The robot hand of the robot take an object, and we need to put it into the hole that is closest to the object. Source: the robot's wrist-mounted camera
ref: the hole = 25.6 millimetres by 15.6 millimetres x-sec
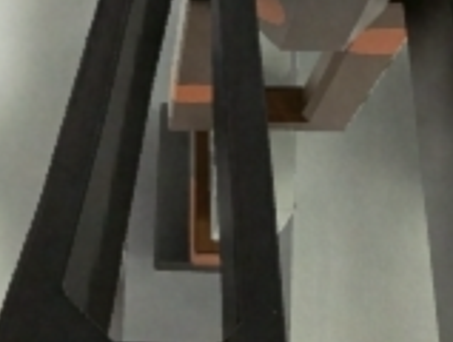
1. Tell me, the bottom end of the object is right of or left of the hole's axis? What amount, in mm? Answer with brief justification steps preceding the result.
Leading end at (224, 197), hole at (207, 187)
Gap along the axis ≈ 13.9 mm
Pushed straight in, it lands at (219, 195)
Its miss has a component of 12.0 px right
Scale that way ≈ 6.45 px/mm
Offset = 12.0 / 6.45 = 1.9 mm
So: 1.9 mm right

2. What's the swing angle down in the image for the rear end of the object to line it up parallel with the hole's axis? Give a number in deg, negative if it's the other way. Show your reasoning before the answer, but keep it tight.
Leading end at (224, 197)
50 mm back along its center line: (250, 129)
If it were straight, that would be at (247, 205)
The difference has a component of 75.4 px up in the image
At about 8.67 px/mm, that's 75.4 / 8.67 = 8.7 mm
Its rear end leans asin(8.7 / 50) = 10° that way, so its leading end points down in the image
So: 10

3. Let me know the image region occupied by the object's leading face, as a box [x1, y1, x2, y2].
[189, 128, 259, 266]

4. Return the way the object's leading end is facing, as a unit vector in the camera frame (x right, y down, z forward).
[-0.02, 0.34, 0.94]
